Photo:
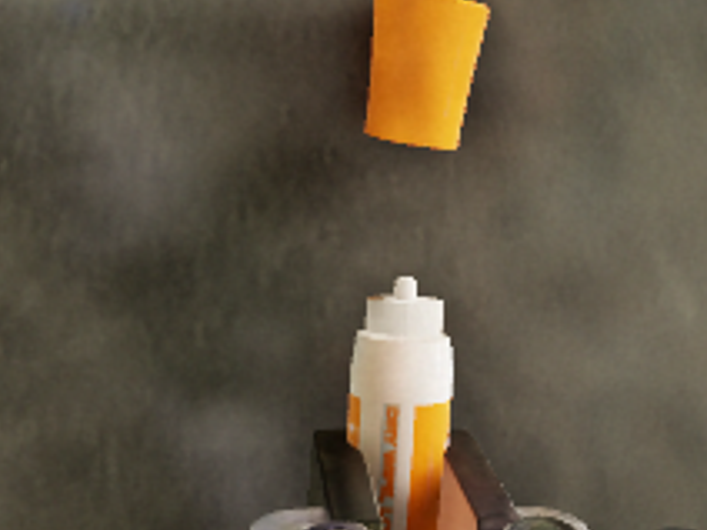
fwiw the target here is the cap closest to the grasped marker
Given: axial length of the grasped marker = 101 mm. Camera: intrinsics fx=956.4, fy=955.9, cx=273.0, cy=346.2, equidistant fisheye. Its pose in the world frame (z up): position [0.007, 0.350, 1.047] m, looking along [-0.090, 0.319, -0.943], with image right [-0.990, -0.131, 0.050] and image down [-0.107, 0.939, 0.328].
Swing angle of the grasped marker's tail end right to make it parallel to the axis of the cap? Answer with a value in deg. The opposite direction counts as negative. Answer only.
-7
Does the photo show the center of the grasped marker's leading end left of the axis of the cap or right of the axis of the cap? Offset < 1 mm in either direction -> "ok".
right
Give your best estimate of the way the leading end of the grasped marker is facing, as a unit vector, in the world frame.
[0.08, -0.98, -0.18]
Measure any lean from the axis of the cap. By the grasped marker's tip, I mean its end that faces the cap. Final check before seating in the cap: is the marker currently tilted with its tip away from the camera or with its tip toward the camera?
It is tilted with its tip 9° away from the camera.
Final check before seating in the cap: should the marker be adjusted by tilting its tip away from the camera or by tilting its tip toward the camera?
It should be adjusted by tilting its tip 9° toward the camera.
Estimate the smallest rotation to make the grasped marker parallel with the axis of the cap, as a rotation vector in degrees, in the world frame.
[-10, 0, -5]
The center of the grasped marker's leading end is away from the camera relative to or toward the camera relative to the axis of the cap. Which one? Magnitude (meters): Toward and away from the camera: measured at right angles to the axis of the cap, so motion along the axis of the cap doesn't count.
Hard to tell from this view: somewhere between 0.0200 m toward and 0.0040 m away. I'd look again from closer, or from another side.
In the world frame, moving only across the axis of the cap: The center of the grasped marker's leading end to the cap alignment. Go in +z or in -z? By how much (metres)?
Hard to tell from this view: somewhere between 0.0090 m -z and 0.0010 m +z. A closer look or another angle would help.
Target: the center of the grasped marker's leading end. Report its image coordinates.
(406, 276)
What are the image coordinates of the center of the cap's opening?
(410, 139)
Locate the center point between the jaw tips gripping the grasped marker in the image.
(386, 477)
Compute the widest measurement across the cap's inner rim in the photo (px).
84 px
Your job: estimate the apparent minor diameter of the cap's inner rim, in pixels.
8 px
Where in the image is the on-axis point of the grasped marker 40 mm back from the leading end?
(392, 506)
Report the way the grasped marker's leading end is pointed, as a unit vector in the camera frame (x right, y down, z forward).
[0.04, -0.99, -0.15]
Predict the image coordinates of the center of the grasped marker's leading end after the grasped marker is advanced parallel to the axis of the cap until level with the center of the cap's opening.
(428, 144)
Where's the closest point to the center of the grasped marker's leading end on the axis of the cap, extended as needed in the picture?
(389, 269)
